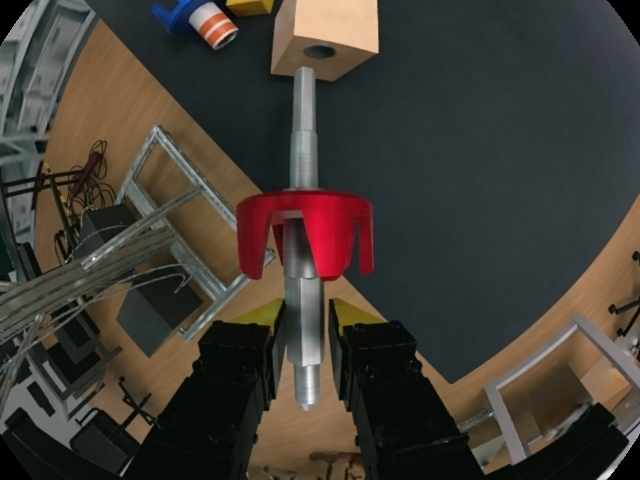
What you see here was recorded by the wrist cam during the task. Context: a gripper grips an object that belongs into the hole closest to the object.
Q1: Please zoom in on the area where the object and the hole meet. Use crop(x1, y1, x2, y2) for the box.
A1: crop(250, 30, 360, 140)
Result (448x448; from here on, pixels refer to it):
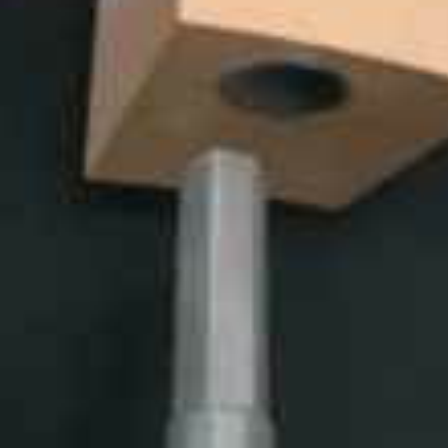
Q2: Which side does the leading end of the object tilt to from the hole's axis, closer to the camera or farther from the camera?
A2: farther
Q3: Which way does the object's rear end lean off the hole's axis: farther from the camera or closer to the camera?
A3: closer
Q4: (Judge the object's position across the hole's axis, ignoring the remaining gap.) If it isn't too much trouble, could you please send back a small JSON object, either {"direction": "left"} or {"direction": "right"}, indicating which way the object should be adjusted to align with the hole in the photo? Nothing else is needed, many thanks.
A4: {"direction": "right"}
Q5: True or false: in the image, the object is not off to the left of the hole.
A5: False
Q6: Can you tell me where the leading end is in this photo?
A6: (223, 170)
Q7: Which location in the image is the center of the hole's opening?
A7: (285, 90)
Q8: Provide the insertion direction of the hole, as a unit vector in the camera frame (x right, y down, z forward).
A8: [0.03, -0.96, -0.27]
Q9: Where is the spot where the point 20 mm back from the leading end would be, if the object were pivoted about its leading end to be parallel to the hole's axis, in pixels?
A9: (217, 315)
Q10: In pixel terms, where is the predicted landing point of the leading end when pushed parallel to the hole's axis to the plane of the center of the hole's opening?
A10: (227, 90)
